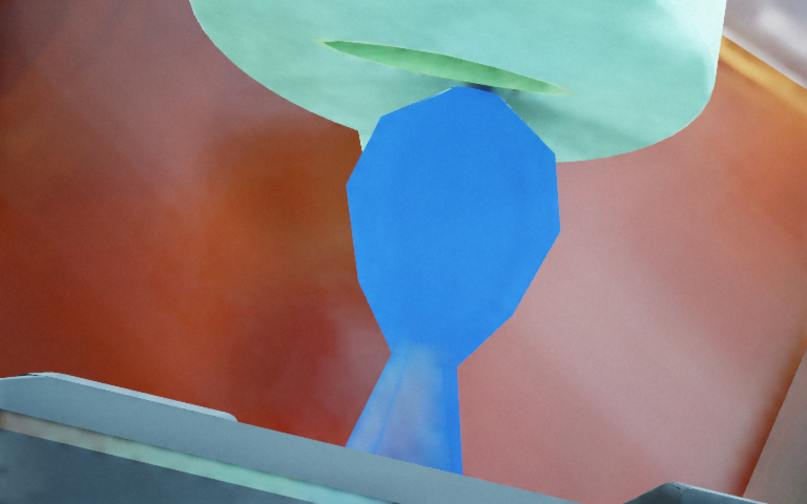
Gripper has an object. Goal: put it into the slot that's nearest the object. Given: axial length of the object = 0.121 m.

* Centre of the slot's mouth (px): (443, 66)
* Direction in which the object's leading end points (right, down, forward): [0.21, -0.96, 0.19]
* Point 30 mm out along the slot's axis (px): (403, 250)
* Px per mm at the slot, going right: 6.4
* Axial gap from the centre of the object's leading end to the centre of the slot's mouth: 1.7 mm
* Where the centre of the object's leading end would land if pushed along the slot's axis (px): (479, 83)

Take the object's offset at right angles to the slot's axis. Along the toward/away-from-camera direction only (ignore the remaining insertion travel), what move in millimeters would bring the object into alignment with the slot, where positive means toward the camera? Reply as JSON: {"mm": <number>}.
{"mm": 3.4}

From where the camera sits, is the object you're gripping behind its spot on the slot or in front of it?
Behind

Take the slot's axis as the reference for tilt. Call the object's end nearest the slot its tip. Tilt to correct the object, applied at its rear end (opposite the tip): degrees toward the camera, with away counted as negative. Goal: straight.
2°

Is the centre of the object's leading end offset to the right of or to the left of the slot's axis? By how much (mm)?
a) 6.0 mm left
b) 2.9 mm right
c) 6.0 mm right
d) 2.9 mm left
c

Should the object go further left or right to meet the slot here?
left
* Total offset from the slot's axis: 6.9 mm
